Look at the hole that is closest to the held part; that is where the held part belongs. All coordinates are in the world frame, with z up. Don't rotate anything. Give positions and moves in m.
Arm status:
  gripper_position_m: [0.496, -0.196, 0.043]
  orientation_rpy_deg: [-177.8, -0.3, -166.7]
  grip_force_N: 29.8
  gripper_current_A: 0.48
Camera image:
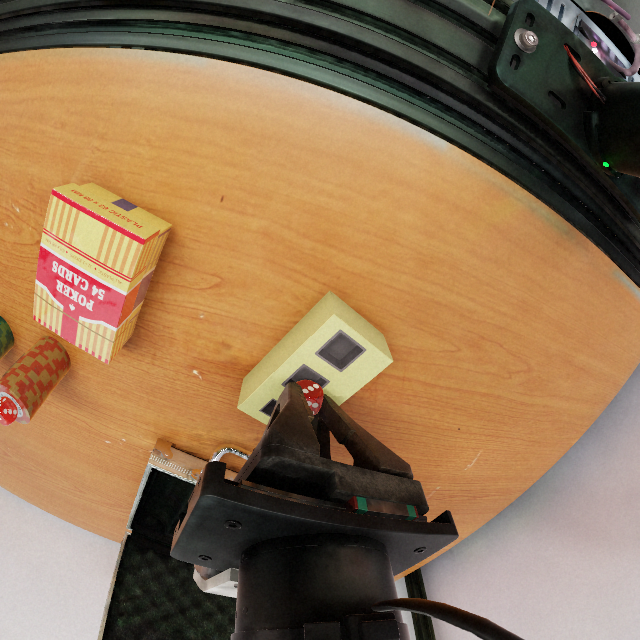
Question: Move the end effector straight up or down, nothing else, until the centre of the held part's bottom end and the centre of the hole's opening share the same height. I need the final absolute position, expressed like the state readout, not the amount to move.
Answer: [0.496, -0.196, 0.037]

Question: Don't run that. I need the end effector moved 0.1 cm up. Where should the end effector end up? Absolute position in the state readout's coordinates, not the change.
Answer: [0.496, -0.196, 0.044]
